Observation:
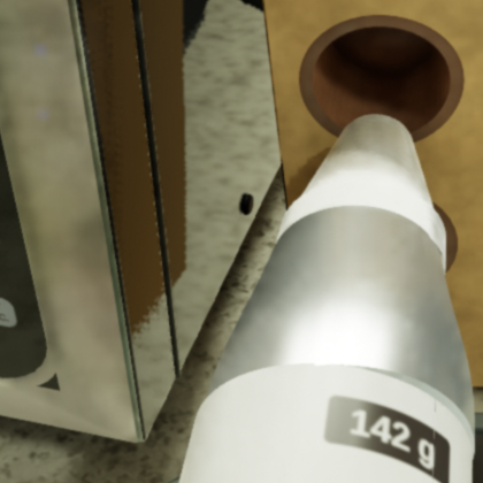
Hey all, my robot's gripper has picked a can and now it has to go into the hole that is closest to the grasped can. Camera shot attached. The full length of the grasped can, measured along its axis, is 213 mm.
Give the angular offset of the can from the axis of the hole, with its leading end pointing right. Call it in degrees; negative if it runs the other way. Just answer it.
0.8
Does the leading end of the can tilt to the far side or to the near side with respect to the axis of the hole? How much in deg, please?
Near side, 5.8 deg
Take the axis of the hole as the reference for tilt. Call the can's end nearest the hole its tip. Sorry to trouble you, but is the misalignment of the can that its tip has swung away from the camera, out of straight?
No
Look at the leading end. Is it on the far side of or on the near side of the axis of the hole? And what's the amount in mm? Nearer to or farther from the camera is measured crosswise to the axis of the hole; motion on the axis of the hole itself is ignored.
Far side, 10.4 mm
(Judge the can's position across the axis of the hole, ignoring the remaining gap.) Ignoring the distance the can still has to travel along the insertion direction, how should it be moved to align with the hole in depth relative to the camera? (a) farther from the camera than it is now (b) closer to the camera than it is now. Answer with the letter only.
b
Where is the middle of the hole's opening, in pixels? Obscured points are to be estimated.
(381, 83)
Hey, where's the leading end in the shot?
(377, 135)
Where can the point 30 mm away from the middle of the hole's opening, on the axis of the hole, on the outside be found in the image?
(374, 148)
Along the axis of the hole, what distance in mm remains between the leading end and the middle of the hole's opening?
9.2 mm
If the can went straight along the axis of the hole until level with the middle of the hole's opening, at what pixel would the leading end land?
(379, 116)
